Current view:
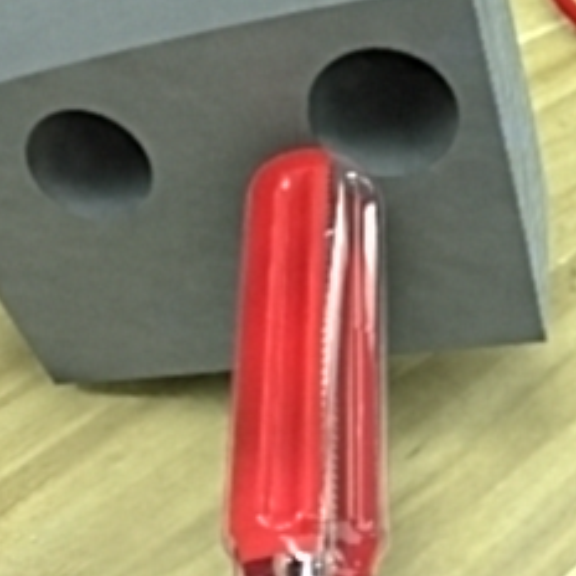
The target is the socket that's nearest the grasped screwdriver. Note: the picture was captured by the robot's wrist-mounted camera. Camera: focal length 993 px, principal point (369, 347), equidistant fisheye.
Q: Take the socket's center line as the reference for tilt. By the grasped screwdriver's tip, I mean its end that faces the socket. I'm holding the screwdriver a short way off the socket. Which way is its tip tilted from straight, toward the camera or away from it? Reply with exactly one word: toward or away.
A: toward
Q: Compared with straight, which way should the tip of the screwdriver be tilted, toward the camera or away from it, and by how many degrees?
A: Away from the camera, 11°
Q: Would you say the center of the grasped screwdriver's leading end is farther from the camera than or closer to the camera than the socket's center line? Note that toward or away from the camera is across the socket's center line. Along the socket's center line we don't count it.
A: Farther
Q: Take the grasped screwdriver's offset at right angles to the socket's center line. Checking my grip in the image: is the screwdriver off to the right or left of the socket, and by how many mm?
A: Left, 7.6 mm
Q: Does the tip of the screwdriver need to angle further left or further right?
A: Further right
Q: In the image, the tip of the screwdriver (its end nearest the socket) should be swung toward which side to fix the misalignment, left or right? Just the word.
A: right
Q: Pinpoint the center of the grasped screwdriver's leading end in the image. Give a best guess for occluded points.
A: (315, 180)
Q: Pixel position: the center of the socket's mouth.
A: (382, 114)
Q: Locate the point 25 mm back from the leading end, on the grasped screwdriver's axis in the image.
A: (311, 309)
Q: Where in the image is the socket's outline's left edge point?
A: (307, 95)
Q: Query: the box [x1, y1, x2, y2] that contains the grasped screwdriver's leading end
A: [258, 142, 371, 215]
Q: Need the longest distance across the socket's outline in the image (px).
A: 154
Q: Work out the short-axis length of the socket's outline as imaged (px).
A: 127
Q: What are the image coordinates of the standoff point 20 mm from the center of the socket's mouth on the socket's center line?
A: (364, 191)
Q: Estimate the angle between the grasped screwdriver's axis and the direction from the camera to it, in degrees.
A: 50
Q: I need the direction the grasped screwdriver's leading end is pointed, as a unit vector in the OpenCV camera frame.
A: [-0.01, -0.86, 0.51]
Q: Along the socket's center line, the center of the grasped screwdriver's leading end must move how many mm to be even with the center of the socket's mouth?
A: 1.9 mm
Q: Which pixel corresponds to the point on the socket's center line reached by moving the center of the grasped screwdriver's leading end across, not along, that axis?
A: (381, 121)
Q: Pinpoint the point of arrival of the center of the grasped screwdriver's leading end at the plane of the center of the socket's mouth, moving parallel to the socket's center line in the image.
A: (317, 173)
